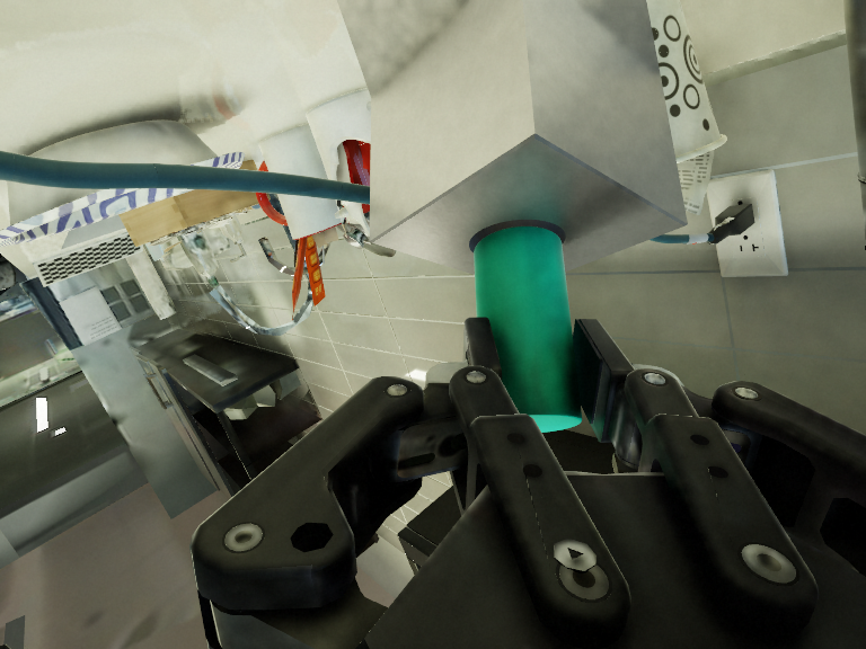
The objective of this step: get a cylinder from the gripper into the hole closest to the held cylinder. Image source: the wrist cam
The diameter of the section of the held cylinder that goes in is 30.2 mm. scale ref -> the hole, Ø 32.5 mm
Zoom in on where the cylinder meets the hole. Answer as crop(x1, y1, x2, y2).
crop(340, 80, 660, 400)
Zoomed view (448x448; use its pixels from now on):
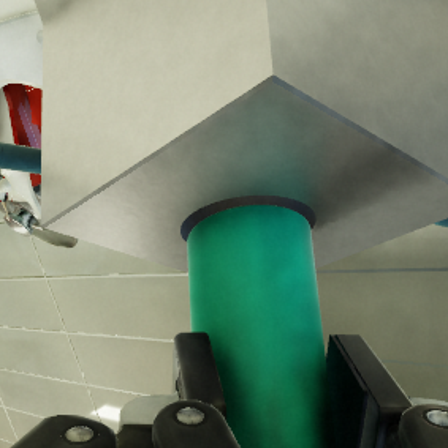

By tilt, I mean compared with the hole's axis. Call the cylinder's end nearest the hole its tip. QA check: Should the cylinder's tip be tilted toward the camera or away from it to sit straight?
The tip should be tilted 5° toward the camera.

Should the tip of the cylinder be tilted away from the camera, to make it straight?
No

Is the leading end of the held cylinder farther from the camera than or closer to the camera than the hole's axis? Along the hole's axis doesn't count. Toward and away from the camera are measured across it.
farther

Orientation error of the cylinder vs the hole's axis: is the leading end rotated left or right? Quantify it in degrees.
left, 1 deg
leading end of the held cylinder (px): [247, 235]
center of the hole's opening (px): [247, 227]
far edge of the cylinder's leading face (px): [250, 263]
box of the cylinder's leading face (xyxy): [187, 203, 310, 264]
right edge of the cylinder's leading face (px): [310, 229]
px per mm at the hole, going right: 4.2
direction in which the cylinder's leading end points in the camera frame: [-0.02, -0.93, 0.37]
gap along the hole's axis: 1.3 mm
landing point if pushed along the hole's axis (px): [247, 231]
